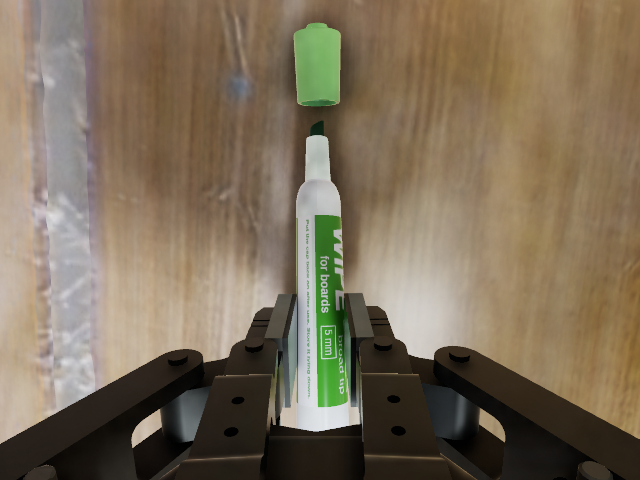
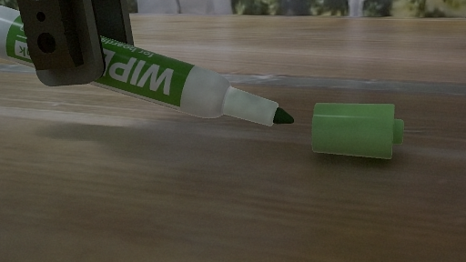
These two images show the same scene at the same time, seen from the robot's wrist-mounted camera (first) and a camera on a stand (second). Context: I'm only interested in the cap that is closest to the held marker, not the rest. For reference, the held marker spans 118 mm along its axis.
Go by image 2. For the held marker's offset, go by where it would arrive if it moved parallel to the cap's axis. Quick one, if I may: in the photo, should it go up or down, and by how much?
Down, 1.6 mm
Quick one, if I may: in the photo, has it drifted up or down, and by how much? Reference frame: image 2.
Up, 1.6 mm
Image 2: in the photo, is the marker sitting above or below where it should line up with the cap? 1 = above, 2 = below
1
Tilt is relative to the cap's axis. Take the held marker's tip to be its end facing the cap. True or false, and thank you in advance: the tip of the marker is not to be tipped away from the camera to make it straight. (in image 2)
True
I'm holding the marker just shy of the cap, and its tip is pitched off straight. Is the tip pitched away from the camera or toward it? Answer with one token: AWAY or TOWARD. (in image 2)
AWAY
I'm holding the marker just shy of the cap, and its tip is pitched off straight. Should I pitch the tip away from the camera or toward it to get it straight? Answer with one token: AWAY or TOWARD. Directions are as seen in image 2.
TOWARD
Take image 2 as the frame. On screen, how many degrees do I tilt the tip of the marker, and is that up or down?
14°, up
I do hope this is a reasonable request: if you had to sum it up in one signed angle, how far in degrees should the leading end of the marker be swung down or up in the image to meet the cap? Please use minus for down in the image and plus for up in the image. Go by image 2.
+14°
